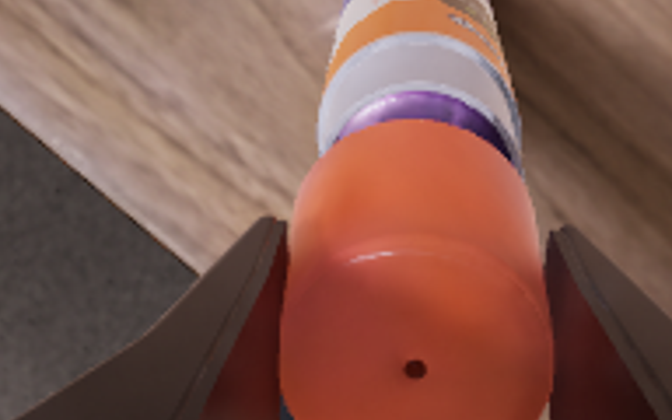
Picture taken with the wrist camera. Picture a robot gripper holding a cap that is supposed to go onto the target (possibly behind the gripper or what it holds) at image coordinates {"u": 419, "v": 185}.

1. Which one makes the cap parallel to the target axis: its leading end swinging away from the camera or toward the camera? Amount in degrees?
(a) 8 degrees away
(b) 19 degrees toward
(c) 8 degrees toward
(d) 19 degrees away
a
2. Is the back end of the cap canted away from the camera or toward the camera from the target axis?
Away
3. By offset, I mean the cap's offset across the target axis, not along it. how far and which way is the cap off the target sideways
0.8 mm left
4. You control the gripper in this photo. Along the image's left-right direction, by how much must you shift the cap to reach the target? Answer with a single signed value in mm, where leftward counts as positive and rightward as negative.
-0.8 mm
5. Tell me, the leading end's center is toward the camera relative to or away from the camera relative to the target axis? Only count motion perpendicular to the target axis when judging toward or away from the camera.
Away
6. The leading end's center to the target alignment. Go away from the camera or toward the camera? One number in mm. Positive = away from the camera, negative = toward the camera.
-1.8
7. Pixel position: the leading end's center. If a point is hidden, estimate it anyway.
[413, 231]
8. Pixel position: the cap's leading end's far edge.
[415, 341]
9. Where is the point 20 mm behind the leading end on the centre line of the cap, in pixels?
[414, 339]
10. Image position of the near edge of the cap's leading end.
[411, 118]
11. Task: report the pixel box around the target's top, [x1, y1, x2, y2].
[315, 82, 524, 286]
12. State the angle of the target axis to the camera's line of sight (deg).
20 degrees
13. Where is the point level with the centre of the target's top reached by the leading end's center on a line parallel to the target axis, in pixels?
[413, 200]
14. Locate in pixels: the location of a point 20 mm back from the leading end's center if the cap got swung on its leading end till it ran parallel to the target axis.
[414, 313]
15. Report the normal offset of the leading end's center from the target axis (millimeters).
2.0 mm
